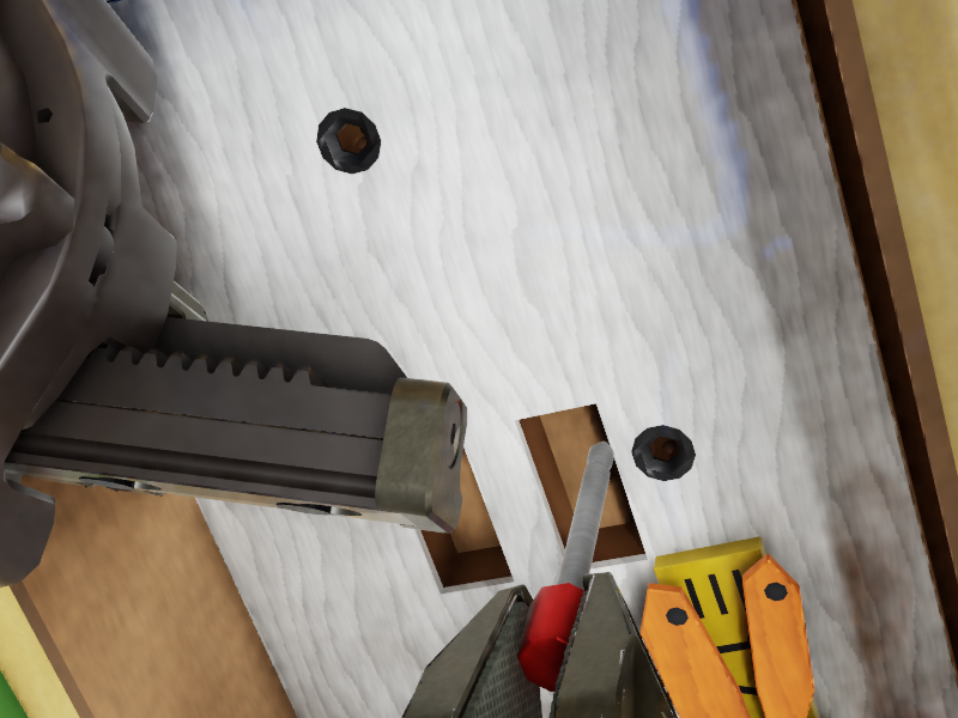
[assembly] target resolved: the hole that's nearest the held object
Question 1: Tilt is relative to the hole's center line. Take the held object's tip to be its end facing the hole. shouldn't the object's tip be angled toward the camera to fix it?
no
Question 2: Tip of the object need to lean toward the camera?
No
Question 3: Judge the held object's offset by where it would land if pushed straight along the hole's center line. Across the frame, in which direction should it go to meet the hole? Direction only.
right
